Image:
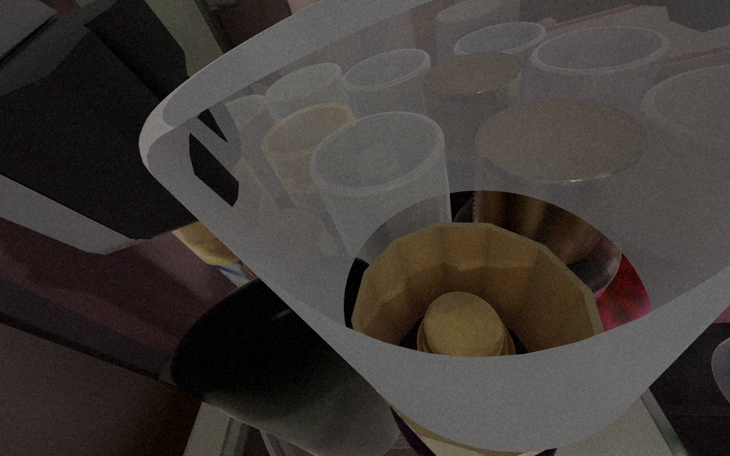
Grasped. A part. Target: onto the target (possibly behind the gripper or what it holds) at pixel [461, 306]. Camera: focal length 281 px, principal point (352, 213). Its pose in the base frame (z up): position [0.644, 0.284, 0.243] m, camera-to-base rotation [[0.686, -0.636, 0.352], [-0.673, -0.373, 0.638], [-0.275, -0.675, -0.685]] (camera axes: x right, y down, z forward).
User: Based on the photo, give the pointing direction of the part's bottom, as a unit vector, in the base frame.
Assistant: [0.03, -0.09, -1.00]

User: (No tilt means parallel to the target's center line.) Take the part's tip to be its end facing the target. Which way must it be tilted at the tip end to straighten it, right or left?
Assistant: left

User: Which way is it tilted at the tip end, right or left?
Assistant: right

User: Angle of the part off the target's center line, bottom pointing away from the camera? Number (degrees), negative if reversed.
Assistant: -1

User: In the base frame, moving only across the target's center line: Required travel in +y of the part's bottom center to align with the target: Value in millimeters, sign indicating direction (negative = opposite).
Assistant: -0.9

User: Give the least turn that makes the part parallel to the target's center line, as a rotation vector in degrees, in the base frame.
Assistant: [5, 2, 0]

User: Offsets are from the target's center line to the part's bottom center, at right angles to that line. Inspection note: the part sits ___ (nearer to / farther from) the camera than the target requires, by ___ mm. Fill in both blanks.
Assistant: Farther from, 3.4 mm
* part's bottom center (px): (467, 280)
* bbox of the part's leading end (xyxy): [345, 191, 654, 451]
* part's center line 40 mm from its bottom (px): (428, 53)
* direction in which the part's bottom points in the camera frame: [0.35, 0.69, 0.64]
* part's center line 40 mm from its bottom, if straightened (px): (468, 46)
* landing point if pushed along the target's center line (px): (467, 290)
